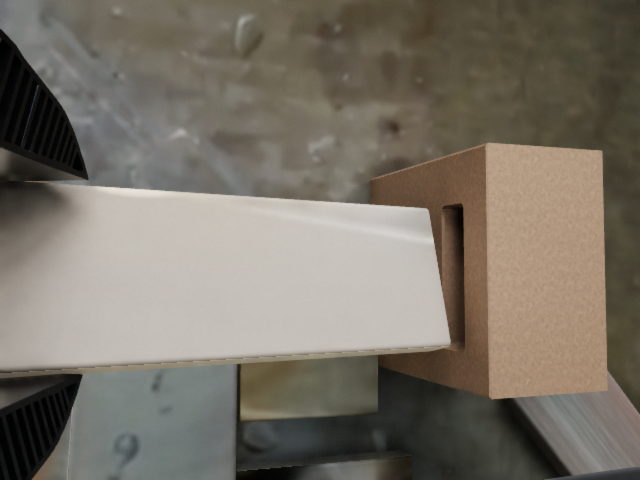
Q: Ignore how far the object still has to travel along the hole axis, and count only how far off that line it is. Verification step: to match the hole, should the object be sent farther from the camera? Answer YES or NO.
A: NO

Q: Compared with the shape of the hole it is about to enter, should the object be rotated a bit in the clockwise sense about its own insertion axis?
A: Yes

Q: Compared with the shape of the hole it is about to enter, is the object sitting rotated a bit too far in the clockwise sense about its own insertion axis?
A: No

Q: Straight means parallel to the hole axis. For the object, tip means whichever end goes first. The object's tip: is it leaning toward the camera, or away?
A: away

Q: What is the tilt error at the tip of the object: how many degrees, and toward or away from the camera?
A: 11° away from the camera

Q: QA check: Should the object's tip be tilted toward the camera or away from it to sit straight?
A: The tip should be tilted 11° toward the camera.

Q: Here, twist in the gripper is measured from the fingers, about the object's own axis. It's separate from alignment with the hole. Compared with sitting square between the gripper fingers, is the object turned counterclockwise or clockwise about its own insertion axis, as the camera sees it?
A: Counterclockwise
